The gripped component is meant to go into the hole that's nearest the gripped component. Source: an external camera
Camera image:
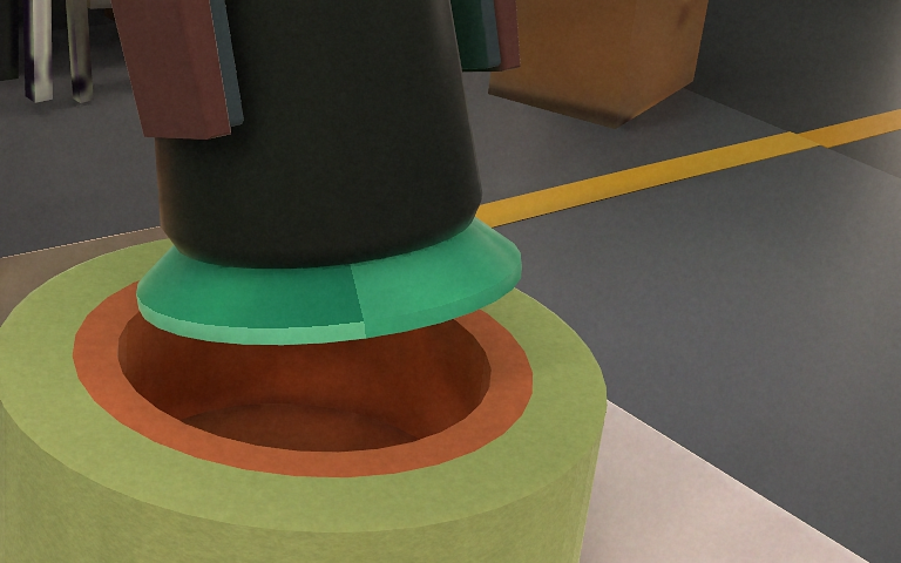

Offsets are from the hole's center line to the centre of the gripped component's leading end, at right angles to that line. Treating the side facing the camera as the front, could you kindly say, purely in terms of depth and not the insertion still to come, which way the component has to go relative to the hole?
Toward the back
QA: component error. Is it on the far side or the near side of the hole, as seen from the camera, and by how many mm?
Near side, 4.2 mm
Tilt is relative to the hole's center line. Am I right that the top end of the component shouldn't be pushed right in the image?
No
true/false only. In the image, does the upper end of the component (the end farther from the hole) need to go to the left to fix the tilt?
false
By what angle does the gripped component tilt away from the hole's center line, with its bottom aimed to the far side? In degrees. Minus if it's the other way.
-9
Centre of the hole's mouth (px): x=306, y=353
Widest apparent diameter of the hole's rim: 374 px
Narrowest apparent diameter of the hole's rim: 175 px
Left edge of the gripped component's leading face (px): x=139, y=299
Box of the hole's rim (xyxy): [118, 274, 489, 451]
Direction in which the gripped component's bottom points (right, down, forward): [0.07, 0.96, 0.28]
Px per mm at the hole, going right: 5.3
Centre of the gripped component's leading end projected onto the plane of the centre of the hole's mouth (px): x=323, y=366
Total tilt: 14°
